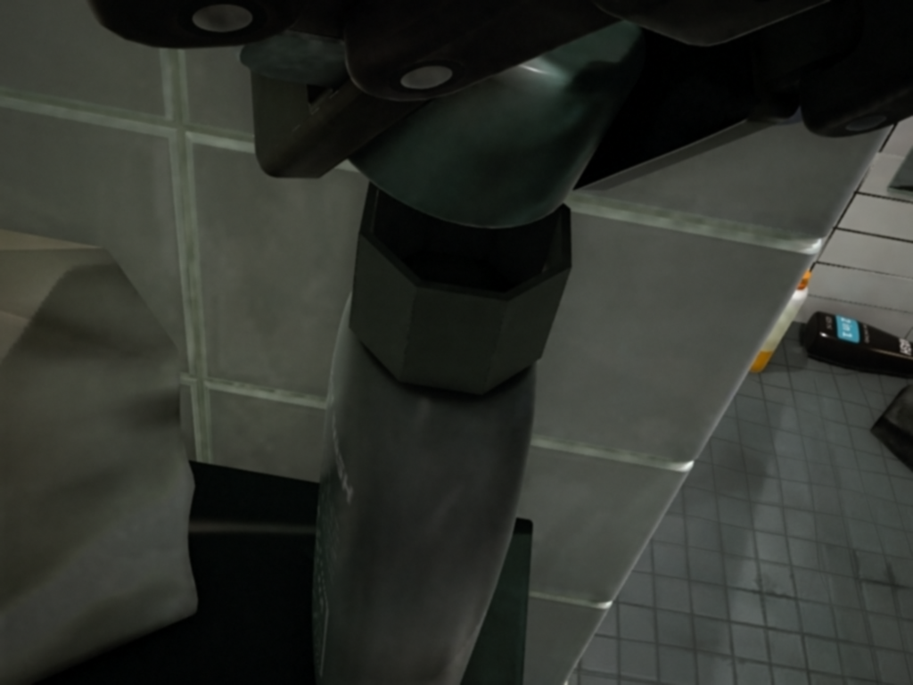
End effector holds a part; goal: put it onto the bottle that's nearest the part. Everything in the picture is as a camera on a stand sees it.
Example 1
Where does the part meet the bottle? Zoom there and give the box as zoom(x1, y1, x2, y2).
zoom(150, 0, 610, 460)
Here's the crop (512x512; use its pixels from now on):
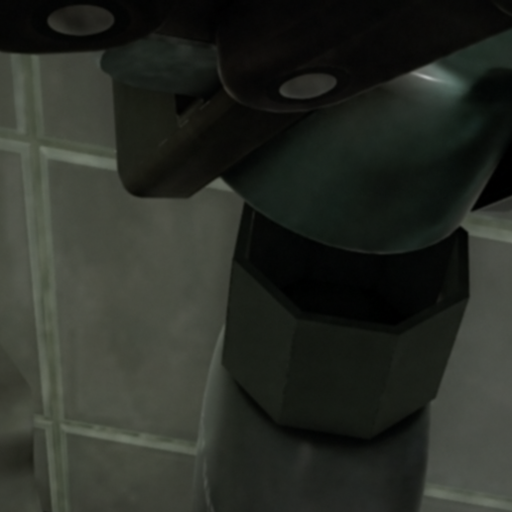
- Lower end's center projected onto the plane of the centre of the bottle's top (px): (316, 224)
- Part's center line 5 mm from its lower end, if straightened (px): (334, 116)
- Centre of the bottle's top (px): (353, 244)

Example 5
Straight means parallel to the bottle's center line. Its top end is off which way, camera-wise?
Away from the camera.

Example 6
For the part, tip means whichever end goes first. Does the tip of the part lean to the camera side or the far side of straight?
It leans to the camera side, by 2°.
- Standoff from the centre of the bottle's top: 11.2 mm
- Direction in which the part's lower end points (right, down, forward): [-0.35, 0.63, 0.70]
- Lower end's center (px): (328, 152)

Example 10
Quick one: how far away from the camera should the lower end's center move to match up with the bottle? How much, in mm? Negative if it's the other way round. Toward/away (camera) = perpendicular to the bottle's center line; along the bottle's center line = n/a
-2.5

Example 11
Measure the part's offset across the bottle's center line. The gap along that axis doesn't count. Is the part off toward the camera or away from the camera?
away from the camera

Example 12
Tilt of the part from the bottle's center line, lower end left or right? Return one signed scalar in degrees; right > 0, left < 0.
-12
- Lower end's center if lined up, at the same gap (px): (368, 172)
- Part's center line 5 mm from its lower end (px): (343, 118)
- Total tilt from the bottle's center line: 12°
